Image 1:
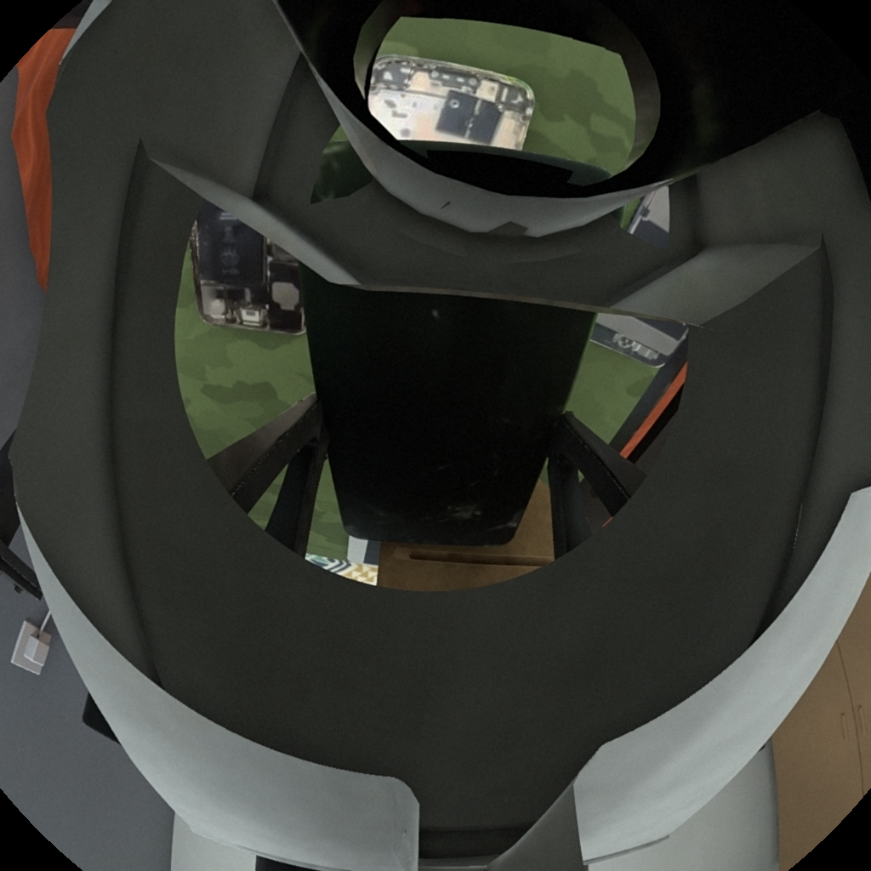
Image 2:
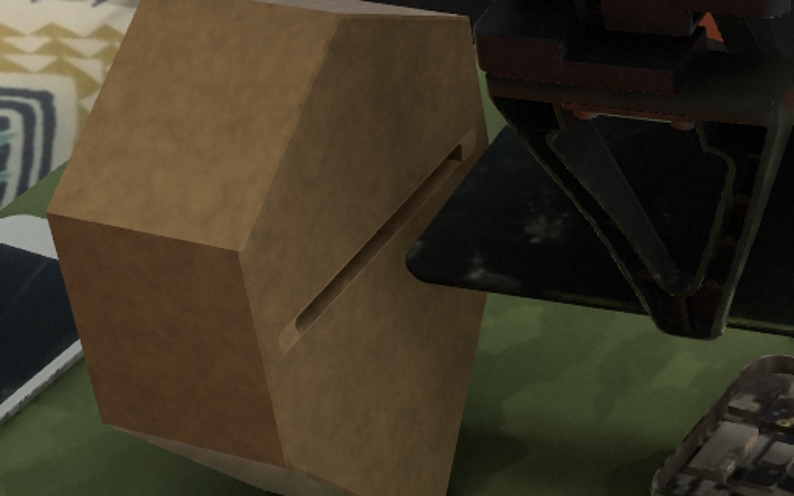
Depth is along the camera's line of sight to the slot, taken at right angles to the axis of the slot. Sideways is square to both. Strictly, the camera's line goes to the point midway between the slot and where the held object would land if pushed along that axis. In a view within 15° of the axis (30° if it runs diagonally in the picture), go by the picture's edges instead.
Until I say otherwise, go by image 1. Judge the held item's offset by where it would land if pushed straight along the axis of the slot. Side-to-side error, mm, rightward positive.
-29.8 mm

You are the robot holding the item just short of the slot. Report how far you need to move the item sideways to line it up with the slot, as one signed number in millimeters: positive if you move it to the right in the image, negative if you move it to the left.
+29.8 mm

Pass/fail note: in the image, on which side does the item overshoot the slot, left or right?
Left

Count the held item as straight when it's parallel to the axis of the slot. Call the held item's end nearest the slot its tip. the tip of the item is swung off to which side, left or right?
right
